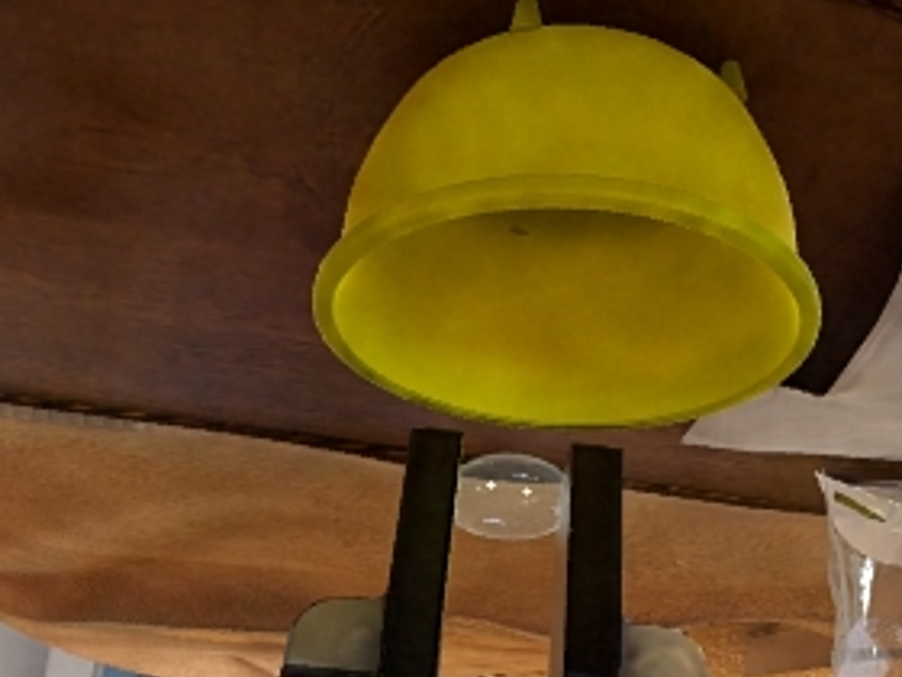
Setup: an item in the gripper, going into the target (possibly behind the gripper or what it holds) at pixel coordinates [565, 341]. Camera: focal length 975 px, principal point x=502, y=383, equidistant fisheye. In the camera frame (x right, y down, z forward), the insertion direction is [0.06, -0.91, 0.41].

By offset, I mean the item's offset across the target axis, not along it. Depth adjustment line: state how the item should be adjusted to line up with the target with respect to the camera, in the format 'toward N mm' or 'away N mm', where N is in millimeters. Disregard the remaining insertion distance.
toward 34.2 mm

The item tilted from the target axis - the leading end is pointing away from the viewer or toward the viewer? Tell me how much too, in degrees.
10° away

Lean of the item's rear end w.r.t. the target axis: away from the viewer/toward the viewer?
Toward

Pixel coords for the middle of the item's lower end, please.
x=511, y=466

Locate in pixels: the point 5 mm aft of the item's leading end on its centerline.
x=509, y=495

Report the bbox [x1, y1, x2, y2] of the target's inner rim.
[332, 210, 798, 426]

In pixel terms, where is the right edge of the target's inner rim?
x=793, y=352

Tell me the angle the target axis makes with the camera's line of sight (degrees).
63

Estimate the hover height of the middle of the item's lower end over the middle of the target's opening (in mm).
3.9

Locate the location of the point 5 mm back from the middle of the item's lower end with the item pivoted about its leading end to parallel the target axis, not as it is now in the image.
x=509, y=498

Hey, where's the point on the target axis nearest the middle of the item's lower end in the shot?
x=564, y=371

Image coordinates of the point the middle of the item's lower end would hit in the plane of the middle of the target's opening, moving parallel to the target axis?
x=512, y=441
